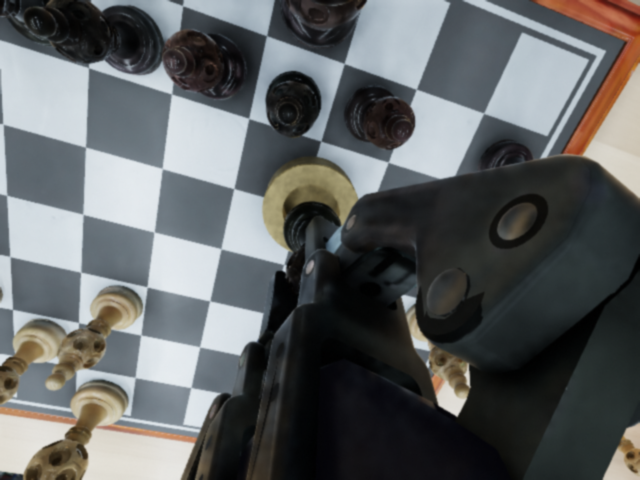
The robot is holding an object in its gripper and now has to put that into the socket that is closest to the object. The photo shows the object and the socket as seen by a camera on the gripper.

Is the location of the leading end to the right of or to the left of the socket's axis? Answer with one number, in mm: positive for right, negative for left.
0
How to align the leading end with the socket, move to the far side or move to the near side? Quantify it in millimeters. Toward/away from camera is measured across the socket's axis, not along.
3 mm to the near side
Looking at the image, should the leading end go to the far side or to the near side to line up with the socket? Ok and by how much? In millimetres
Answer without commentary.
3 mm to the near side
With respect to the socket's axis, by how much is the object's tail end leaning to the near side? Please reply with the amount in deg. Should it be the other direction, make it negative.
-1
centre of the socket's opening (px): (311, 212)
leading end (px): (312, 227)
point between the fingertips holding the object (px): (312, 259)
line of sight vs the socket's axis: 20°
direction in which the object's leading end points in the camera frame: [-0.03, -0.42, 0.91]
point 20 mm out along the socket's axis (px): (312, 226)
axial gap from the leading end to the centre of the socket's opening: 15 mm
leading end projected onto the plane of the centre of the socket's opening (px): (312, 217)
